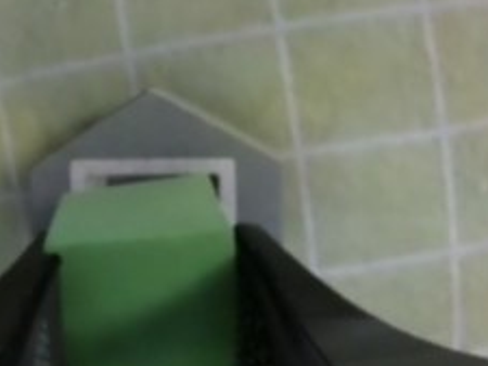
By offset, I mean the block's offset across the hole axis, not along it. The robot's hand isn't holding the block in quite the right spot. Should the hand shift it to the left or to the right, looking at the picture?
It should shift it to the left.
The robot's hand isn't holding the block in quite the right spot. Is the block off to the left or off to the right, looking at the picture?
It's off to the right.
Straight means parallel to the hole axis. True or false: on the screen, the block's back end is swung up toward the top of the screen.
False
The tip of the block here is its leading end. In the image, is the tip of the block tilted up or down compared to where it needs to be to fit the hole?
up
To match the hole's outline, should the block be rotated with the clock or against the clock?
with
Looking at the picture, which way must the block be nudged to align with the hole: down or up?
Down
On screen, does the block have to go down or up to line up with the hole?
Down
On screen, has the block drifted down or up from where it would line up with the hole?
Up
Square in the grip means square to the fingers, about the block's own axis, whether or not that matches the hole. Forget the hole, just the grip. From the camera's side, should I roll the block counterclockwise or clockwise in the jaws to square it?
clockwise
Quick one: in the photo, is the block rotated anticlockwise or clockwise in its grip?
It's rotated anticlockwise in its grip.
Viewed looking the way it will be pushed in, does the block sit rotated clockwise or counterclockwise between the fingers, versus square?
counterclockwise
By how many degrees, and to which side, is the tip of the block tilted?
13.8° to the left
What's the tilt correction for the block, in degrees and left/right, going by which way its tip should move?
13.8° right
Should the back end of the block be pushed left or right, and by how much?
Left, 13.8°
